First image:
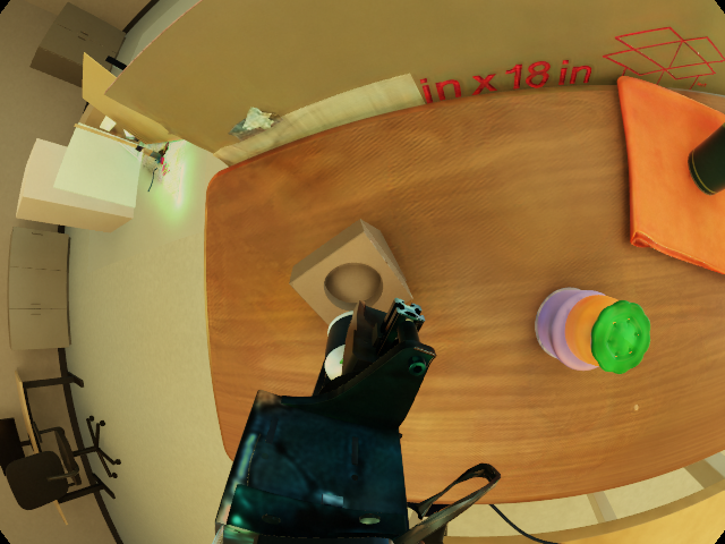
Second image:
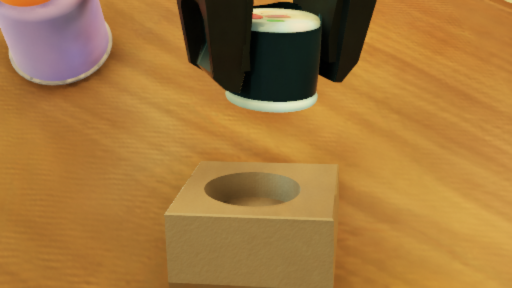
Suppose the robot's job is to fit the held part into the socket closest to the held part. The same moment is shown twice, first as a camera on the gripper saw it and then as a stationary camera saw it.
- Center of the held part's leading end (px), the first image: (359, 333)
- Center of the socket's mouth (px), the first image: (353, 287)
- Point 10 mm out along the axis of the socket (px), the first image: (354, 296)
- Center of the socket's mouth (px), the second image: (252, 188)
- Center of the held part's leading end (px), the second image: (271, 99)
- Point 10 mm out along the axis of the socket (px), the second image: (252, 161)
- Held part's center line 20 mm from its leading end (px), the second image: (272, 43)
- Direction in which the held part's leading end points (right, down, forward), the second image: [-0.01, 0.94, 0.34]
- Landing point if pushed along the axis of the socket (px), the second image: (272, 179)
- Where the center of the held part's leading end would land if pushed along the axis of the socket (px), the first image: (355, 304)
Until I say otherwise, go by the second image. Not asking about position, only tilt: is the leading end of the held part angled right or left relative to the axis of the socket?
Left
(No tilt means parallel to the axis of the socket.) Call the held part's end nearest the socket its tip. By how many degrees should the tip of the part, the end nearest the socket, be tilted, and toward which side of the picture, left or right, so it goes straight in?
2° to the right
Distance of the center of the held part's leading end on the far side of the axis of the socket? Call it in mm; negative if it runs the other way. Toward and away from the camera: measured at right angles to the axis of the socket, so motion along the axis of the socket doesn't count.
+9
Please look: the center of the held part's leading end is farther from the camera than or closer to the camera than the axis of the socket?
Farther
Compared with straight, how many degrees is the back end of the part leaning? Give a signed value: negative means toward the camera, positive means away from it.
-3°
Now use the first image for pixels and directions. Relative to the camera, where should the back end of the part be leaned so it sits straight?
Away from the camera
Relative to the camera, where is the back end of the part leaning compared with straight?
Toward the camera
